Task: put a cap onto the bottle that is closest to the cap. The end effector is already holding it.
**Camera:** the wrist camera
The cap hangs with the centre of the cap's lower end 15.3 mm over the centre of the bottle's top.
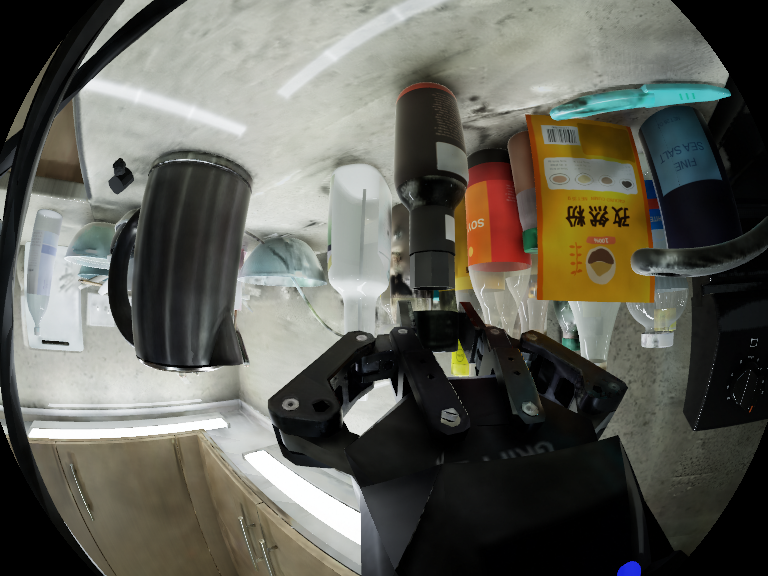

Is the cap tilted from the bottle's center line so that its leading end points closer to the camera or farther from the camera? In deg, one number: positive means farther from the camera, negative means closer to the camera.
5
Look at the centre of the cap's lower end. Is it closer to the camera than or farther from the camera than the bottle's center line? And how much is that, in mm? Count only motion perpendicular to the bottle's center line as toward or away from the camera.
Unclear from this view: somewhere between 16.0 mm closer and 13.0 mm farther. I'd look again from closer, or from another side.
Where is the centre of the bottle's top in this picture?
[432, 288]
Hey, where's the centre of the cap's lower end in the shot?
[432, 312]
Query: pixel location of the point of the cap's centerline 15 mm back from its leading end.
[432, 336]
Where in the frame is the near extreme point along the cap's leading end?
[432, 310]
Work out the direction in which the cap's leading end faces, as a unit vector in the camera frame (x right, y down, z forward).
[0.01, -0.98, 0.18]
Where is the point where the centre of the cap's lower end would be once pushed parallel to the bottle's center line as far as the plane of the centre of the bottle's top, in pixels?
[432, 288]
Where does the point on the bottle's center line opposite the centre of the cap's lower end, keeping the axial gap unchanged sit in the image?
[432, 312]
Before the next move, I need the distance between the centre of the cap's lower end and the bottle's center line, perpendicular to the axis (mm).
0.2
